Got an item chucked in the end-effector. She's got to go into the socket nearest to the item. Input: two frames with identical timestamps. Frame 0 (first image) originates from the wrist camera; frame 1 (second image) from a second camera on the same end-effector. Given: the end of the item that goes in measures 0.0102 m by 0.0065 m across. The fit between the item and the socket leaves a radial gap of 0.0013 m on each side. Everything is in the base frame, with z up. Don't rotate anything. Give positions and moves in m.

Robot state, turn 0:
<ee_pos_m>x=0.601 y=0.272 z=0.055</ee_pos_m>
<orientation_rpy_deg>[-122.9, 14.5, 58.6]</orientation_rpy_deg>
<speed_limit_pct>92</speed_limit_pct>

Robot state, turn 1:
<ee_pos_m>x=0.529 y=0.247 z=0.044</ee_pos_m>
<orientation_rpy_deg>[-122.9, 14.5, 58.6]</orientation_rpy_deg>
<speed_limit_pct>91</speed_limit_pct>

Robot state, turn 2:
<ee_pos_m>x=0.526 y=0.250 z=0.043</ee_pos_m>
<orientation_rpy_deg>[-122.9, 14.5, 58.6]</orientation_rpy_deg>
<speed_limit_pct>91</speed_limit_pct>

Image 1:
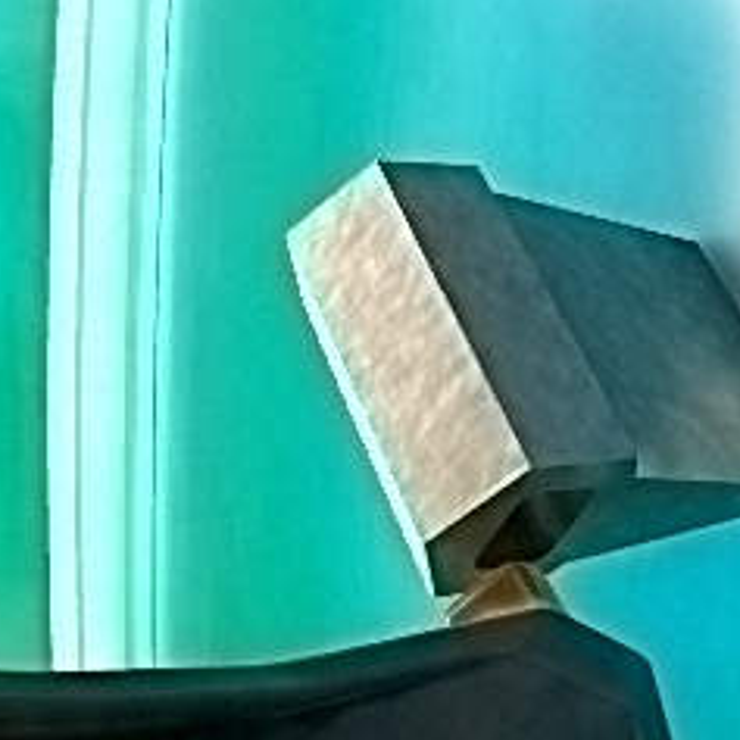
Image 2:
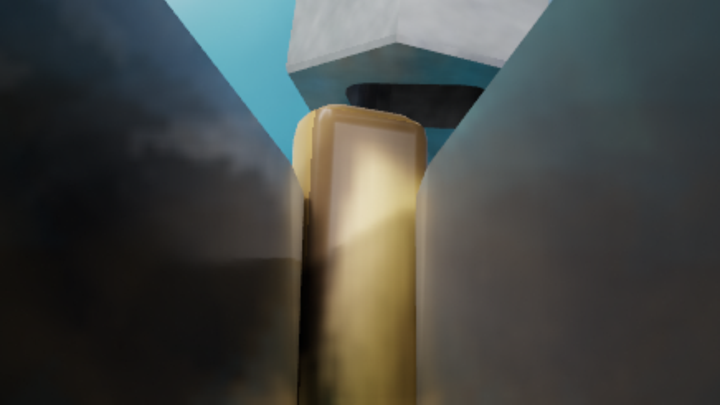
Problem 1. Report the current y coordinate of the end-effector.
0.250 m

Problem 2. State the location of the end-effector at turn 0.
x=0.601 y=0.272 z=0.055
